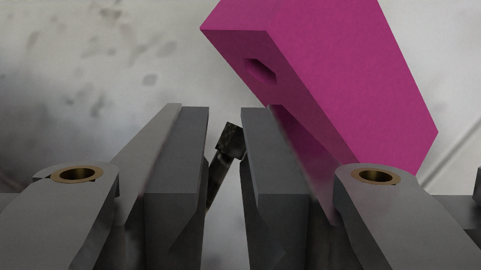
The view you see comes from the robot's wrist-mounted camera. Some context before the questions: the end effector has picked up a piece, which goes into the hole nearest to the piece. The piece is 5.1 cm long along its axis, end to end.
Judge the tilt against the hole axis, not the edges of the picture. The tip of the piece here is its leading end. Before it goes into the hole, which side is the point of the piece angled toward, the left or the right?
It's angled toward the left.
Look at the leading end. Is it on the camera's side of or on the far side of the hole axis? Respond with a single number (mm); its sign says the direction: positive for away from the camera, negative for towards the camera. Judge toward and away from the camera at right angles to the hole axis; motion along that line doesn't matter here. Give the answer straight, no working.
+2.6
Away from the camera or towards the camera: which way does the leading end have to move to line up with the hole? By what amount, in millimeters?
Towards, 2.6 mm
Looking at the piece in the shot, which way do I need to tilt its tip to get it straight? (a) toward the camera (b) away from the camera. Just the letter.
b
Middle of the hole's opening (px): [260, 71]
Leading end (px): [241, 127]
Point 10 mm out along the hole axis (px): [241, 98]
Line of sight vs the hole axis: 66.6°
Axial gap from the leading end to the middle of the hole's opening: 16.3 mm
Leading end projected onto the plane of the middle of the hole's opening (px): [271, 83]
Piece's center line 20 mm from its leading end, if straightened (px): [201, 185]
